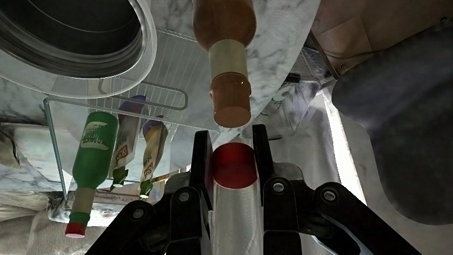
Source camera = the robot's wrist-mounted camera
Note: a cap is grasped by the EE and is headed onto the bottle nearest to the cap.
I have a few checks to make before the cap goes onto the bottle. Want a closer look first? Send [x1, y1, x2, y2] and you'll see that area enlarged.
[180, 90, 290, 200]
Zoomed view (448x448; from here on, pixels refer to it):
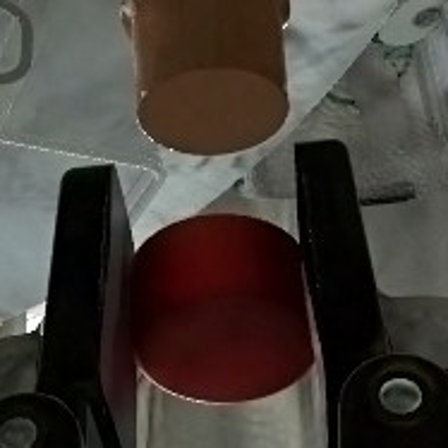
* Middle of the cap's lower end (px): (219, 276)
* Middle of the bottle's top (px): (212, 114)
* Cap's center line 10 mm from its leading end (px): (221, 337)
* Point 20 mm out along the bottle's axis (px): (219, 234)
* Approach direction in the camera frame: [-0.03, -0.84, 0.55]
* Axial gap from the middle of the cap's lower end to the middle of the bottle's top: 26.6 mm
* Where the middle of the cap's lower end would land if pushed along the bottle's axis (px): (210, 112)
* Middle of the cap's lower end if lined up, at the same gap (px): (221, 277)
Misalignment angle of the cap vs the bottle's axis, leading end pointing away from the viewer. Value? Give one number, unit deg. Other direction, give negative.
12
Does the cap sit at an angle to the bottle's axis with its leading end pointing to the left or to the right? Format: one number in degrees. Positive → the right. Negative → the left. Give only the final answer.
1
